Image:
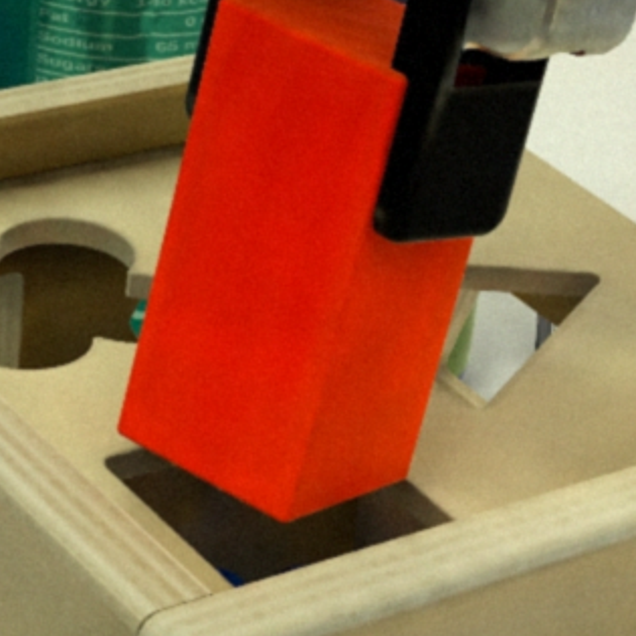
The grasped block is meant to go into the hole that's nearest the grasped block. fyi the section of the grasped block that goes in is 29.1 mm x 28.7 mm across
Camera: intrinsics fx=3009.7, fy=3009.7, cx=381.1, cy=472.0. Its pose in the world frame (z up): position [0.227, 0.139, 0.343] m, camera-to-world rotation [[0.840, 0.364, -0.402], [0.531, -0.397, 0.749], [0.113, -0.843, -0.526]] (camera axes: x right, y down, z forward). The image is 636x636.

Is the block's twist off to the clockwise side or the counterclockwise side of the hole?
counterclockwise

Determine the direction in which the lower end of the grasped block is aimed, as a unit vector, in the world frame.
[-0.04, -0.19, -0.98]

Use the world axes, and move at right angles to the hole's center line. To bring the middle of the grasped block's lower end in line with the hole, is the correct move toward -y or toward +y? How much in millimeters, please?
-y, 0.3 mm

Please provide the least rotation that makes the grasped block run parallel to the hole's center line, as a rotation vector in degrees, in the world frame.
[11, -3, 0]

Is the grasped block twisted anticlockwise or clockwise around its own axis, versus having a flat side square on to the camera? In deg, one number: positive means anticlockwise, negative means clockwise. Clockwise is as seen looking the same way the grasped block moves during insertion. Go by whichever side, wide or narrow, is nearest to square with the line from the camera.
-31

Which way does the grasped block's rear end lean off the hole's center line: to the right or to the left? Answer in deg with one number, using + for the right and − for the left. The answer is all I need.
8

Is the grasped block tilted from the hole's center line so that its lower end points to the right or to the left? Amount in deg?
Left, 8°

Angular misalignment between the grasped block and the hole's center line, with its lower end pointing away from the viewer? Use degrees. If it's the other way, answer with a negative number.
-8

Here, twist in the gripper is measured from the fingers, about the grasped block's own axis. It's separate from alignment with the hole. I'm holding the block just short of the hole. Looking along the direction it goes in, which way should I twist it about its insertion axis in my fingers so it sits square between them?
Clockwise

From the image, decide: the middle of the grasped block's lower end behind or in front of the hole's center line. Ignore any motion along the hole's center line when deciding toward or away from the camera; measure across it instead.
Behind

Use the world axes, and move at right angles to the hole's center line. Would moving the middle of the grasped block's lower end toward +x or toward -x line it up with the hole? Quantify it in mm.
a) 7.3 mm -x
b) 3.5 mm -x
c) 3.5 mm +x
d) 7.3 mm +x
c
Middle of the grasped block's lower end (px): (262, 458)
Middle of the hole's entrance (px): (280, 493)
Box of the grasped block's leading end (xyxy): [111, 394, 409, 527]
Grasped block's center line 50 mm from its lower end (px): (355, 103)
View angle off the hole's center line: 58°
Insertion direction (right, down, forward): [-0.11, 0.84, 0.53]
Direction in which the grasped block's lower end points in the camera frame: [-0.25, 0.89, 0.39]
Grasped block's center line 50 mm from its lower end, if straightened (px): (299, 114)
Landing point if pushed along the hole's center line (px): (259, 483)
